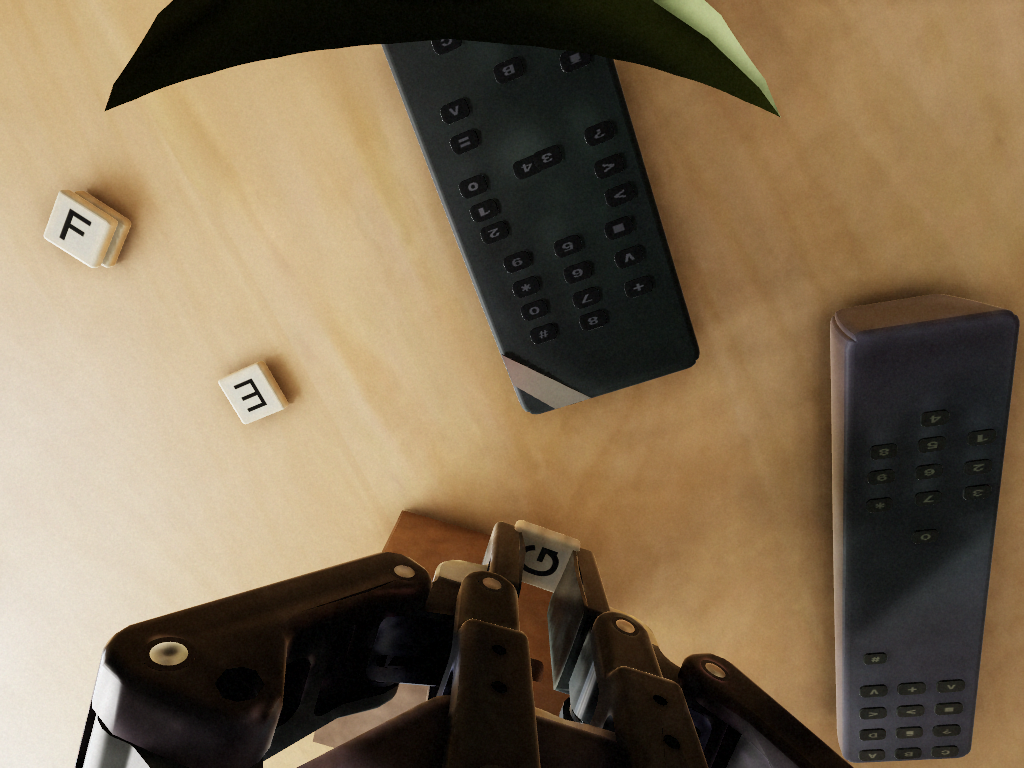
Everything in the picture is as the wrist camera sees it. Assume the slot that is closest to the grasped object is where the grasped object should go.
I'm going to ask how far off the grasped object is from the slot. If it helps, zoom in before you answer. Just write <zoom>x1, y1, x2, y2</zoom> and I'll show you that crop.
<zoom>380, 430, 650, 700</zoom>
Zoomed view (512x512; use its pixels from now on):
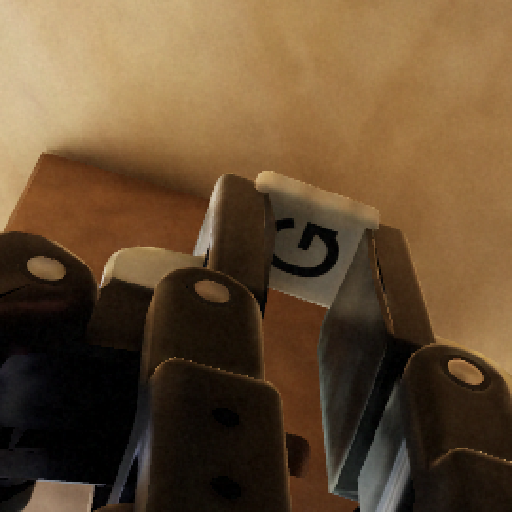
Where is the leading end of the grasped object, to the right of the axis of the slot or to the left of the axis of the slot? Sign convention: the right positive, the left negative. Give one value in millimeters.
-1.8
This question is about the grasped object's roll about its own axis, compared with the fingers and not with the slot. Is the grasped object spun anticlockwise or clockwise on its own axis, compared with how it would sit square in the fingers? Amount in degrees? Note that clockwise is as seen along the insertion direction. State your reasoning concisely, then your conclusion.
Across its leading end, its midline runs from [222, 264] to [339, 305]
Square in the fingers, that would run from [222, 265] to [339, 303]
So it's rolled about 2° clockwise
So: Clockwise, 2°
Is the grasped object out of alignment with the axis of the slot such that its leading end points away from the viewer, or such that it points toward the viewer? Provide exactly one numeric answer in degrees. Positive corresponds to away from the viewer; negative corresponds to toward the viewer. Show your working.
Leading end at [280, 284]
10 mm back along its center line: [301, 237]
If it were straight, that would be at [299, 231]
The difference has a component of 4.3 px toward the viewer
At about 3.96 px/mm, that's 4.3 / 3.96 = 1.1 mm
Its back end leans asin(1.1 / 10) = 6° that way, so its leading end points away from the viewer
So: 6
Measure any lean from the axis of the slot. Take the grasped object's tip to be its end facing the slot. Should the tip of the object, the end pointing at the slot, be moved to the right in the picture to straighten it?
Yes
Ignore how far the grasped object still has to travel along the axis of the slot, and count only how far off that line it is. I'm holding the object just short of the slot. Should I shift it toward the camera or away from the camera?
I should shift it toward the camera.
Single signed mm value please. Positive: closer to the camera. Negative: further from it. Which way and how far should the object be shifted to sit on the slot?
5.6
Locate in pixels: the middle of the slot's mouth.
[239, 439]
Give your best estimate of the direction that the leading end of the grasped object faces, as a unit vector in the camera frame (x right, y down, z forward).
[-0.30, 0.84, 0.46]
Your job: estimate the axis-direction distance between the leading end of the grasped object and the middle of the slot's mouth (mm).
25.4 mm
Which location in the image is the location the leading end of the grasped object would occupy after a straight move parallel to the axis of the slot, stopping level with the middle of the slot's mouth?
[237, 410]
